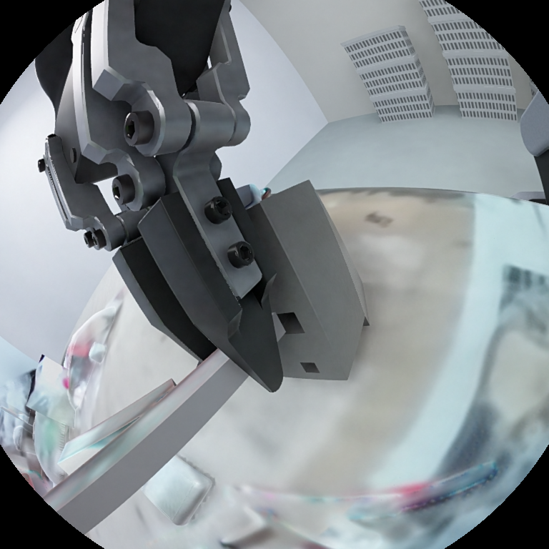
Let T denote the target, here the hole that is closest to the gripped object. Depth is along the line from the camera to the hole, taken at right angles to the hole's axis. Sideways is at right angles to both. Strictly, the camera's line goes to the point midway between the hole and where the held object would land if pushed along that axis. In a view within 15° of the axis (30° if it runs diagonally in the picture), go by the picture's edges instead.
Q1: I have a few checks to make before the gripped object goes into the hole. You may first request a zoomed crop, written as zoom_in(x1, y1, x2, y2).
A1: zoom_in(160, 240, 340, 420)
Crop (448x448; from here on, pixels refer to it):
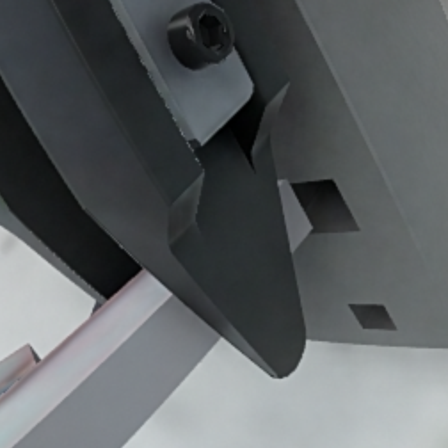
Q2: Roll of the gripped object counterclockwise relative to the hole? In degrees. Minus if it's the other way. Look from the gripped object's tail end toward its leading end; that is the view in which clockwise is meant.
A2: 4
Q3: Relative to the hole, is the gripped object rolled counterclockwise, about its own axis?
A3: Yes
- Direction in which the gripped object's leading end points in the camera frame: [0.48, -0.39, 0.79]
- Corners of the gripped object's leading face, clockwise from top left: (229, 190), (287, 178), (313, 227), (255, 235)
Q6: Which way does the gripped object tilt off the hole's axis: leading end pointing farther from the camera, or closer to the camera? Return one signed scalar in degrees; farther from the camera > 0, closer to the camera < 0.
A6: 6
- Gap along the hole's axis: 4.8 mm
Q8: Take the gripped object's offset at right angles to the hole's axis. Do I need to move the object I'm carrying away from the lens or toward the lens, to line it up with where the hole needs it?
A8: I need to move it away from the lens.
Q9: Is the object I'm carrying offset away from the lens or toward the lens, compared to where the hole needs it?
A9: It's offset toward the lens.
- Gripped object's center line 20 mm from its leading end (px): (184, 299)
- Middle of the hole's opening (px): (309, 209)
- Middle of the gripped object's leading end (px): (270, 208)
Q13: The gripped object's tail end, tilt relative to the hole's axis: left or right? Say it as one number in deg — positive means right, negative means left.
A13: -5
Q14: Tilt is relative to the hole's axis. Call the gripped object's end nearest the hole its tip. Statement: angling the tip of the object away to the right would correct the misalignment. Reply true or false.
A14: false
